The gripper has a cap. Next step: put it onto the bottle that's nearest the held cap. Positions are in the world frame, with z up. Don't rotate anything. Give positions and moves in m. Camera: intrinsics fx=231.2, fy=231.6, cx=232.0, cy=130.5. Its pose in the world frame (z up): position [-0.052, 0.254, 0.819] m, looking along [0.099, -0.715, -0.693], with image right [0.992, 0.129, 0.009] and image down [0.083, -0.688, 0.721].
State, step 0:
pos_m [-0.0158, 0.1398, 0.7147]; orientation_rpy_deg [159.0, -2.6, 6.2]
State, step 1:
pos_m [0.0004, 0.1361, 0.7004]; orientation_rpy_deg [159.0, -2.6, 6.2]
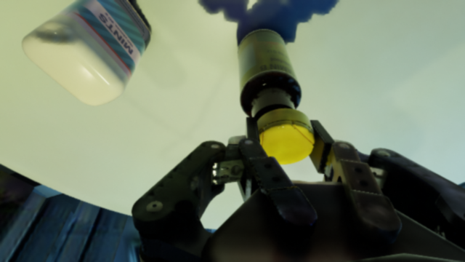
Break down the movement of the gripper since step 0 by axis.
[0.0162, -0.0037, -0.0143]
